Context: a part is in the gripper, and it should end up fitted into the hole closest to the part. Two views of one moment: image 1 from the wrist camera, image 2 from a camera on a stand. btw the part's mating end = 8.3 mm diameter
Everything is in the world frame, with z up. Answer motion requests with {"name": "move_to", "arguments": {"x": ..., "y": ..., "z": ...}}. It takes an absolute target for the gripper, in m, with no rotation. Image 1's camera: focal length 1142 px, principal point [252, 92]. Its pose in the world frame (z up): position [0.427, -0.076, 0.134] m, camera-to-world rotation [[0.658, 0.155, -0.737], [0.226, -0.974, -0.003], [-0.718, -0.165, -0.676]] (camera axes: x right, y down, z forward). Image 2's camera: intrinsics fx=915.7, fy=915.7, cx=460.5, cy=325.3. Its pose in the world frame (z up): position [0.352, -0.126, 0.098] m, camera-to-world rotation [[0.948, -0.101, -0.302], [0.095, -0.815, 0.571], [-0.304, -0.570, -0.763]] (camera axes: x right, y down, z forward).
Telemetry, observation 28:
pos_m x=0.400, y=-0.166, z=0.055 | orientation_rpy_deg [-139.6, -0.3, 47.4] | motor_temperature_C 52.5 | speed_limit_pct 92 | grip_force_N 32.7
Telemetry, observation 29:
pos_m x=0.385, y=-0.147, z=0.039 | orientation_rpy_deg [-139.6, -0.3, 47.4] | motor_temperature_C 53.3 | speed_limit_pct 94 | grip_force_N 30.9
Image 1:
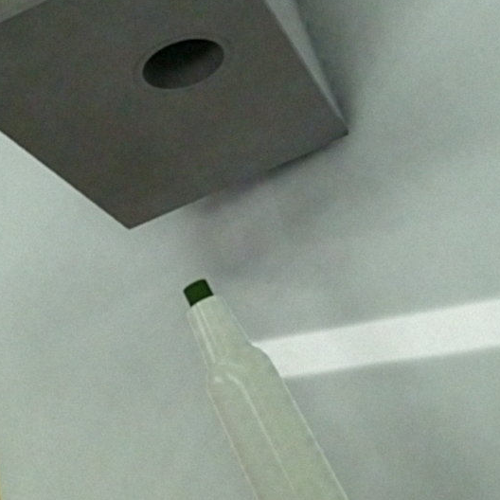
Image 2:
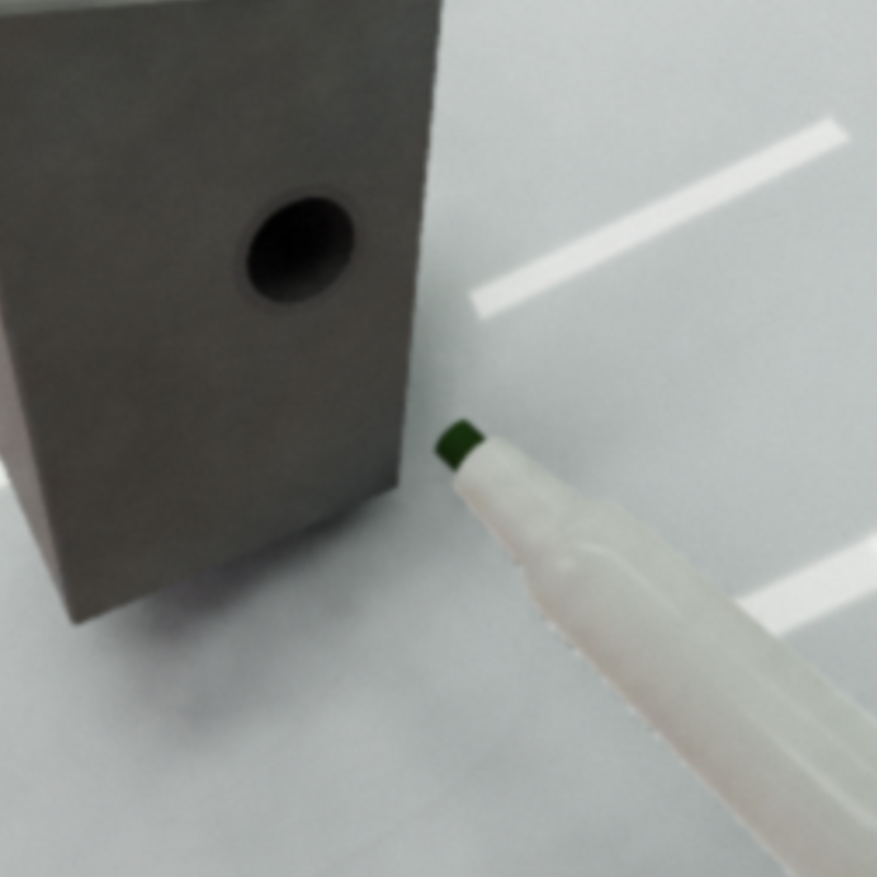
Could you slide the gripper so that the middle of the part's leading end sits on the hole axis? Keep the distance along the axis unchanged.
{"name": "move_to", "arguments": {"x": 0.387, "y": -0.145, "z": 0.032}}

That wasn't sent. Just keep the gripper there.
{"name": "move_to", "arguments": {"x": 0.385, "y": -0.147, "z": 0.039}}

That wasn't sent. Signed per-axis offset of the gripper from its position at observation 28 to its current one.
x=-0.015, y=0.019, z=-0.016
